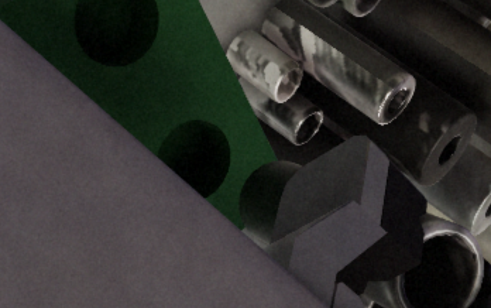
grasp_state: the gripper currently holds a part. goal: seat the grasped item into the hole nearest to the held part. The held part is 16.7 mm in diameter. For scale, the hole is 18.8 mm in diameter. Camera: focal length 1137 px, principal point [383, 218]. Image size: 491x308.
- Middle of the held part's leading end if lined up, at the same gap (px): [277, 198]
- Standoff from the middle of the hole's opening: 33.2 mm

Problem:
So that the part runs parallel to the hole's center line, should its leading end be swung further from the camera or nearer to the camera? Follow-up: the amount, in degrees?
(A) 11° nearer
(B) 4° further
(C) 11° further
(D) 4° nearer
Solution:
A
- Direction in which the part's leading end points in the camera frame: [-0.49, -0.20, 0.85]
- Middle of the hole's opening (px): [194, 161]
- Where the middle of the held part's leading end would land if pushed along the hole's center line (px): [192, 163]
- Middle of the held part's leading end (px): [275, 200]
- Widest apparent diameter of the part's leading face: 84 px
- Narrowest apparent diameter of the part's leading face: 75 px
